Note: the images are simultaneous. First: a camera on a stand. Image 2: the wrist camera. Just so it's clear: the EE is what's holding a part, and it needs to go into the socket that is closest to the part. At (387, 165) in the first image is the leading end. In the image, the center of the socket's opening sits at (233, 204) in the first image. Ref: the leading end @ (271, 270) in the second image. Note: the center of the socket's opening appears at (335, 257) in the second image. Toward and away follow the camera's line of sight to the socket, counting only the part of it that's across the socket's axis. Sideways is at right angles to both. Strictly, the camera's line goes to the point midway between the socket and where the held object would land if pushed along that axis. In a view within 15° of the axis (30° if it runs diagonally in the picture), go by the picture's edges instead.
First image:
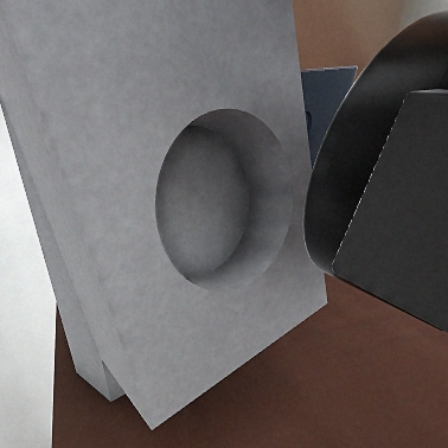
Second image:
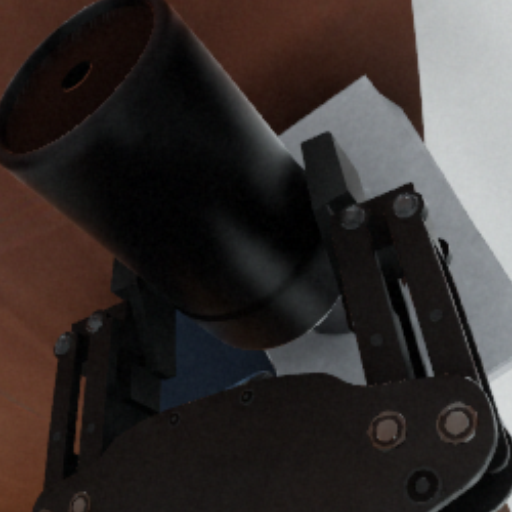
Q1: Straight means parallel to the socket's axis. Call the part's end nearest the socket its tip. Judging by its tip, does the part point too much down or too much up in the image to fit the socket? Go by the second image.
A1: down

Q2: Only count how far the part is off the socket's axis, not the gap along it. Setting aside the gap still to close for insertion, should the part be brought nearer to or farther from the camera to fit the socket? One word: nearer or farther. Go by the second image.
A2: nearer

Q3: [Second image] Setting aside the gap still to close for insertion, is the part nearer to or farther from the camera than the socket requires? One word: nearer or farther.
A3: farther

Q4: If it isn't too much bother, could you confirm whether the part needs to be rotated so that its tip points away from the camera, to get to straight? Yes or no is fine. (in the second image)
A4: Yes

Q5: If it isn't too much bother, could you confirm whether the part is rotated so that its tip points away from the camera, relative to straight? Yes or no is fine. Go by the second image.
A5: No
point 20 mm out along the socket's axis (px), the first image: (310, 203)
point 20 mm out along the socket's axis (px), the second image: (311, 240)
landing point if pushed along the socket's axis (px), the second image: (308, 288)
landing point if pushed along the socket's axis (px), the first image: (262, 178)
